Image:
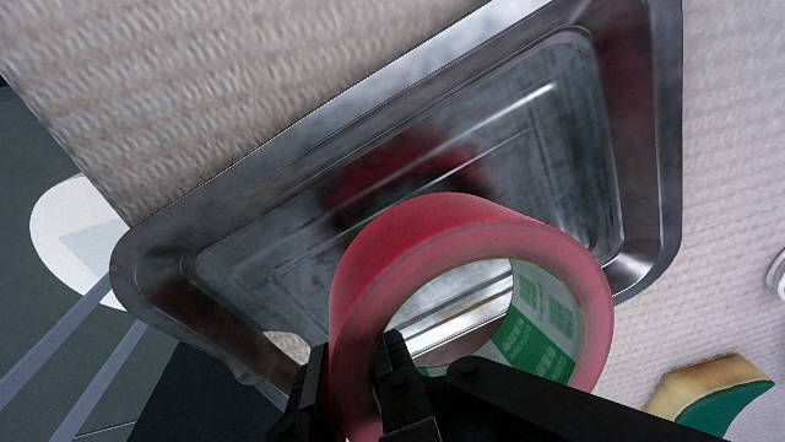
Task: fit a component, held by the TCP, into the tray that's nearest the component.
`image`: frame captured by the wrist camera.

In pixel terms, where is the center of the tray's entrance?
x=432, y=273
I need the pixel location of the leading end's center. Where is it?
x=439, y=298
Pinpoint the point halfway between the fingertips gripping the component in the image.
x=355, y=364
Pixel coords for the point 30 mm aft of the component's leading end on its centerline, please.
x=466, y=338
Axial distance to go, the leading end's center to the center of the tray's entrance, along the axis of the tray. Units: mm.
15.8 mm
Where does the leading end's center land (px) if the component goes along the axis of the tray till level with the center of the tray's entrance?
x=430, y=276
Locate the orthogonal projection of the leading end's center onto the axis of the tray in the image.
x=441, y=295
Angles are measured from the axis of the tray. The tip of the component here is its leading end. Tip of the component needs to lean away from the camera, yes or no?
No
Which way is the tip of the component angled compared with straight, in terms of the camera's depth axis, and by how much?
Away from the camera, 13°
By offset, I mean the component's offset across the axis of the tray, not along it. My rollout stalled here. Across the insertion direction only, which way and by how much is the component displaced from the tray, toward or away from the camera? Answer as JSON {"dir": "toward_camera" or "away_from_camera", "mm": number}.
{"dir": "away_from_camera", "mm": 1.6}
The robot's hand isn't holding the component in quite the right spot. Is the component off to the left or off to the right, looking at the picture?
It's off to the left.
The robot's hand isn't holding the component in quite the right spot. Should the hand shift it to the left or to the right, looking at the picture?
It should shift it to the right.
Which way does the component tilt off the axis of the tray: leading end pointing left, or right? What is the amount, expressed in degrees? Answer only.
Left, 8°
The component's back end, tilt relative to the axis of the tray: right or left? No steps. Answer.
Right
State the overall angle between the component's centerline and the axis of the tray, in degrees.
15°
